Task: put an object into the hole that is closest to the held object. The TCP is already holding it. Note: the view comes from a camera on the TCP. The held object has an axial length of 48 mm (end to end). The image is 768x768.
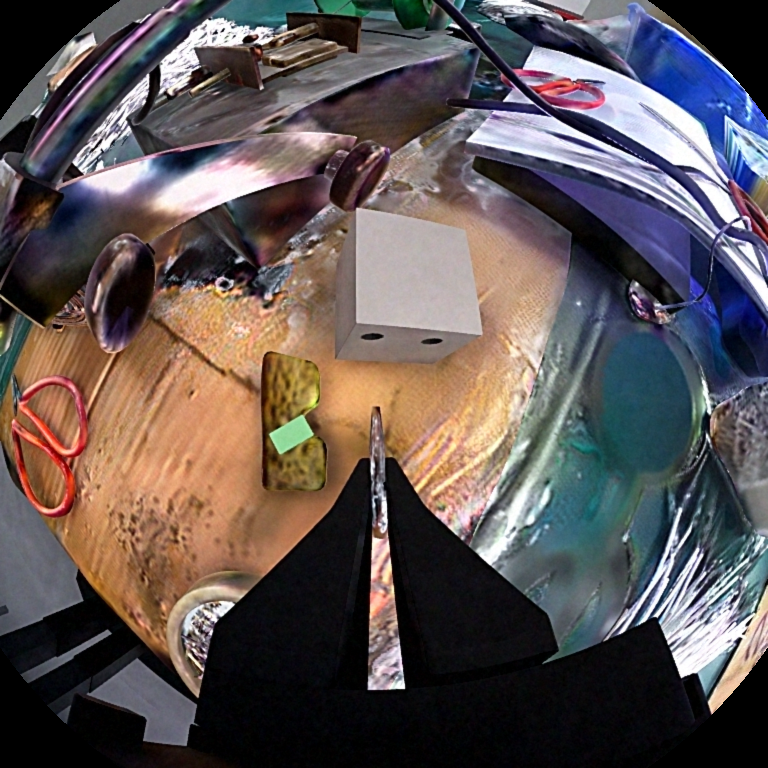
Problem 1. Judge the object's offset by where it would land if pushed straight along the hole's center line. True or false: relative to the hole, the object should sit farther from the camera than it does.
False
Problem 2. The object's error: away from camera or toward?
Away from the camera.
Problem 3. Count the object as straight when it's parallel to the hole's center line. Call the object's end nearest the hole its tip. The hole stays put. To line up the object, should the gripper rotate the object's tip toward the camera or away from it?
Rotate the tip 14° away from the camera.
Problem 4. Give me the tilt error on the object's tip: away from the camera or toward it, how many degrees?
Toward the camera, 14°
